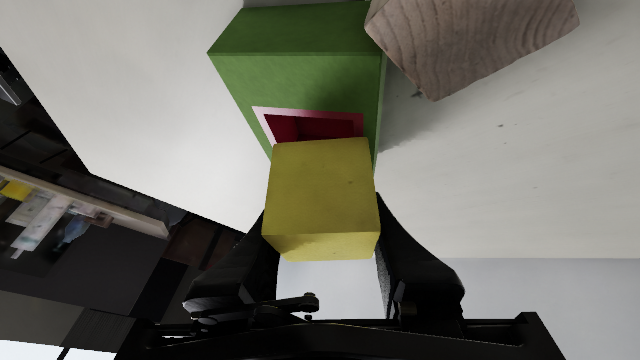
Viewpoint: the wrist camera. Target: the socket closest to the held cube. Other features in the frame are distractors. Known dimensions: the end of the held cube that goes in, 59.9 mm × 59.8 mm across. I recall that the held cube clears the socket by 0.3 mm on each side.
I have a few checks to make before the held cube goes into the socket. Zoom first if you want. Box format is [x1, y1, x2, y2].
[210, 60, 440, 290]
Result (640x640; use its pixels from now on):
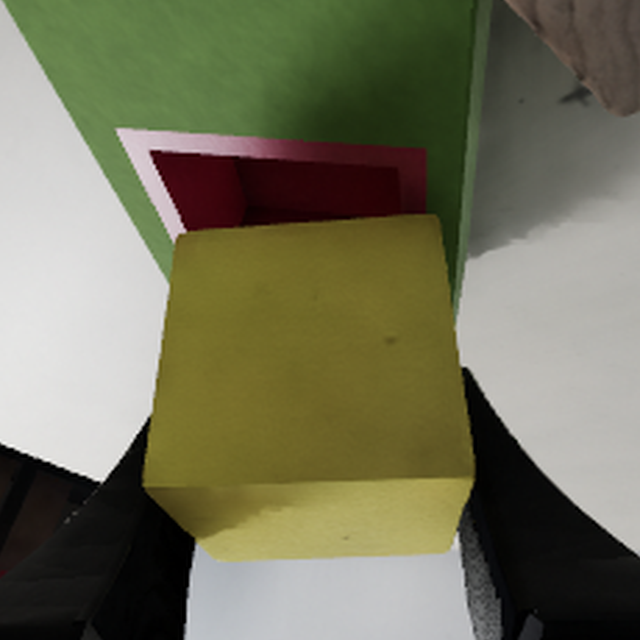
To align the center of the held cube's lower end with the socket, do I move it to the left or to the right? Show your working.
Leading end at (316, 297), socket at (289, 241)
Gap along the axis ≈ 11.6 mm
Pushed straight in, it lands at (326, 262)
Its miss has a component of 41.9 px to the right
Scale that way ≈ 3.72 px/mm
Offset = 41.9 / 3.72 = 11.3 mm
So: Left
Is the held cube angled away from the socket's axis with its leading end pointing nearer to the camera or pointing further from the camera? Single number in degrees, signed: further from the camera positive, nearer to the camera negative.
6
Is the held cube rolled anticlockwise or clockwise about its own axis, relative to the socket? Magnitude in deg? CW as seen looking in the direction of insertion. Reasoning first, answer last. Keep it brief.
Across its leading end, its midline runs from (205, 305) to (431, 290)
Matched to the socket, that would run from (206, 307) to (431, 287)
So it's rolled about 2° clockwise
So: 2° clockwise
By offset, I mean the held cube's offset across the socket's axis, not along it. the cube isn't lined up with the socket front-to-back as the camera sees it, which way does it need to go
forward, toward the camera
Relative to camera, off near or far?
Far
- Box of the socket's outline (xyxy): [145, 149, 405, 316]
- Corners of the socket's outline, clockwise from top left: (145, 149), (398, 167), (405, 316), (215, 291)
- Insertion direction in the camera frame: [0.24, -0.85, 0.46]
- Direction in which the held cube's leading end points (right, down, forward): [0.00, -0.85, 0.53]
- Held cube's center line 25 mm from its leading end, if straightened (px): (292, 381)
